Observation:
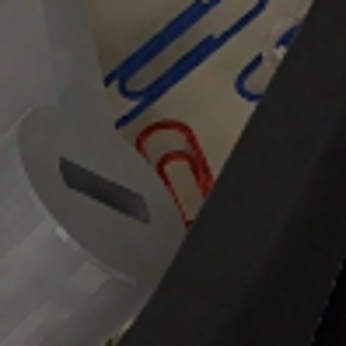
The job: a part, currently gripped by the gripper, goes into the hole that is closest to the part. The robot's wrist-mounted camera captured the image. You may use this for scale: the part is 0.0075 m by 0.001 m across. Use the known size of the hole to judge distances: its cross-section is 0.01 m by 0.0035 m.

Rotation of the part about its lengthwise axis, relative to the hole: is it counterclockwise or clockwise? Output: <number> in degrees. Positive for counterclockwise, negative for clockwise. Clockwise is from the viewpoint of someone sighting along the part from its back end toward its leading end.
-8
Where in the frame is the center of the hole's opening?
(105, 191)
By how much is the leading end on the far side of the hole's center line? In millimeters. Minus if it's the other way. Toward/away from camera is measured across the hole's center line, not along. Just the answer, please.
1.8
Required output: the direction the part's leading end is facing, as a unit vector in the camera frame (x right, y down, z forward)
[-0.80, 0.48, 0.36]
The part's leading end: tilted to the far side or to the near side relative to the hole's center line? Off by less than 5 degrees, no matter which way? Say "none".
none
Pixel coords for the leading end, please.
(271, 70)
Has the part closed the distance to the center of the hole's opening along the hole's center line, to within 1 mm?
No
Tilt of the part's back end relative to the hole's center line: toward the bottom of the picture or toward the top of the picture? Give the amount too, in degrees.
Down, 12 degrees
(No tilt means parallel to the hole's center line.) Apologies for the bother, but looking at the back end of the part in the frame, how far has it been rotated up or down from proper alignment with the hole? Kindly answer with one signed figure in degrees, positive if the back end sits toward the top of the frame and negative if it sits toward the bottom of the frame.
-12°
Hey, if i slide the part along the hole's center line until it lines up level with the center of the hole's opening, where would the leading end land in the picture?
(130, 202)
